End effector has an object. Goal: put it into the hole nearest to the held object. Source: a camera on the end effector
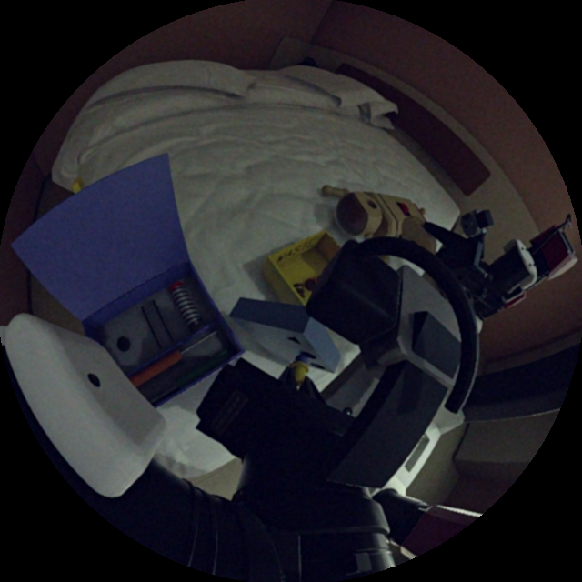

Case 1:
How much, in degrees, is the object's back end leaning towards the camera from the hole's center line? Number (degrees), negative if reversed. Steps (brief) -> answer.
If it were straight, the object would be seen about 77° from end-on
It's seen about 52° from end-on
Its back end leans 77 - 52 = 25° closer to the camera, so its leading end points farther from the camera
Answer: +25
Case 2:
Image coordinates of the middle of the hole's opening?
(307, 355)
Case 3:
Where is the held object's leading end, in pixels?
(302, 357)
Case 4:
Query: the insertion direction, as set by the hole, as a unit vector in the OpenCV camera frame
[0.40, -0.78, 0.48]
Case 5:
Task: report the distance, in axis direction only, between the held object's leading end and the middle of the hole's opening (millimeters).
6.2
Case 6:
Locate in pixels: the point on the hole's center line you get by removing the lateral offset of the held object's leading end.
(305, 360)
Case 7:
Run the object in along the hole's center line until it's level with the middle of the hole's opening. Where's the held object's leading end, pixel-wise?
(304, 351)
